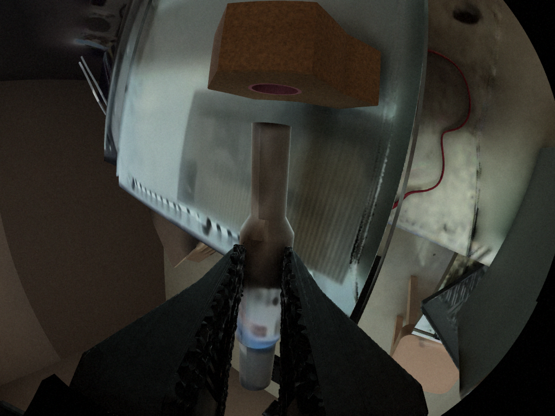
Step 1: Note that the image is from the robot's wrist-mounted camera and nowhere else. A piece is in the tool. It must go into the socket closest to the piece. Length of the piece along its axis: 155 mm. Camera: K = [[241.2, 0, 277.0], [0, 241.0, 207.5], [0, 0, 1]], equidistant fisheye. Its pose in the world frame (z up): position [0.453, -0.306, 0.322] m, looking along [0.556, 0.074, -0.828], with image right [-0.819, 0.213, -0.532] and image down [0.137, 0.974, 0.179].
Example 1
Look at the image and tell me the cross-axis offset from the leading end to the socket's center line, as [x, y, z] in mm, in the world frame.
[1.0, -0.4, -1.6]
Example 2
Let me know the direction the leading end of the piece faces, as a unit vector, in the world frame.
[-0.33, -0.94, -0.04]
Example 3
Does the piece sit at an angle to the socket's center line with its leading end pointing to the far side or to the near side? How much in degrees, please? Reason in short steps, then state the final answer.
If it were straight, the piece would be seen about 86° from end-on
It's seen about 83° from end-on
Its tail end leans 86 - 83 = 3° to the near side, so its leading end points to the far side
So: Far side, 3°
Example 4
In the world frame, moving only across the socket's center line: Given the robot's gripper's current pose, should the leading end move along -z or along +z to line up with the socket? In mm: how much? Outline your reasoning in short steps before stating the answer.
Move right ≈ 0.0 mm, along [-0.78, 0.29, -0.56]
Move to the far side ≈ 2.0 mm, along [0.52, -0.20, -0.83]
z: 0.0 × -0.56 + 2.0 × -0.83 = -1.7 mm
So: -z, 1.7 mm
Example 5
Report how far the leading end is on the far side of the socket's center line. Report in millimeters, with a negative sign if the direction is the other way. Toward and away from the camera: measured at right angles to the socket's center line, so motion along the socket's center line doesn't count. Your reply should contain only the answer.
-2.0
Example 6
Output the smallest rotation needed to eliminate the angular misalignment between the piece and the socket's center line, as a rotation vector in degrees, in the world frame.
[-2, 1, -1]
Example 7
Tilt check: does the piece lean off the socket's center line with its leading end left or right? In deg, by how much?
0°
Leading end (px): [271, 123]
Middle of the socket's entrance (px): [274, 89]
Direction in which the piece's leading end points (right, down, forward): [0.09, -0.97, -0.22]
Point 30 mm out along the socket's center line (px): [268, 157]
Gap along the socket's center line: 15.5 mm
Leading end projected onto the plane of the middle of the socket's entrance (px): [274, 88]
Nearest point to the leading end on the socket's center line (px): [271, 124]
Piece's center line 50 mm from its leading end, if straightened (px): [262, 236]
